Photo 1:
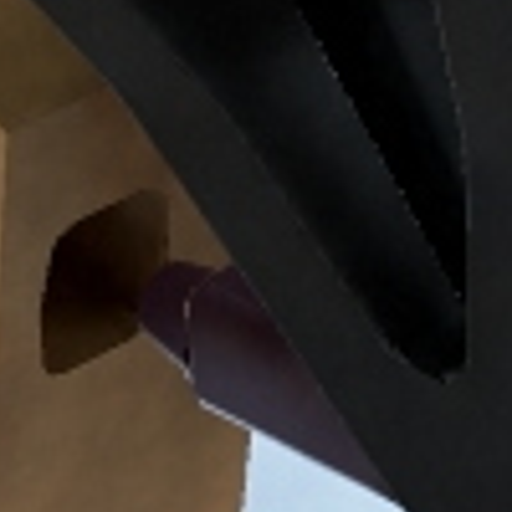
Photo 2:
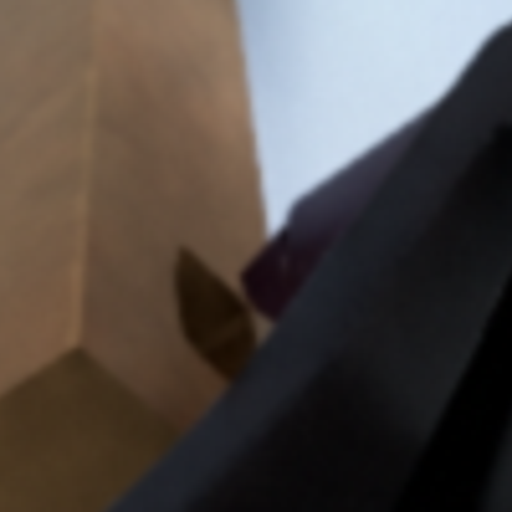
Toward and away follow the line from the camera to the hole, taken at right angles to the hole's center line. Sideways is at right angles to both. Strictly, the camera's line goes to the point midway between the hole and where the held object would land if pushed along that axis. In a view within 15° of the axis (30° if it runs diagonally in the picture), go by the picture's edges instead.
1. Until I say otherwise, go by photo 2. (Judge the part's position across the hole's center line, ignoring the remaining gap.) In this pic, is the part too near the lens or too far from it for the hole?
Too near

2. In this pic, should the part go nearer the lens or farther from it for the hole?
Farther

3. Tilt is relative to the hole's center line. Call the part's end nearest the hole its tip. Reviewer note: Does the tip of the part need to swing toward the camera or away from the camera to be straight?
The tip needs to swing 11° toward the camera.
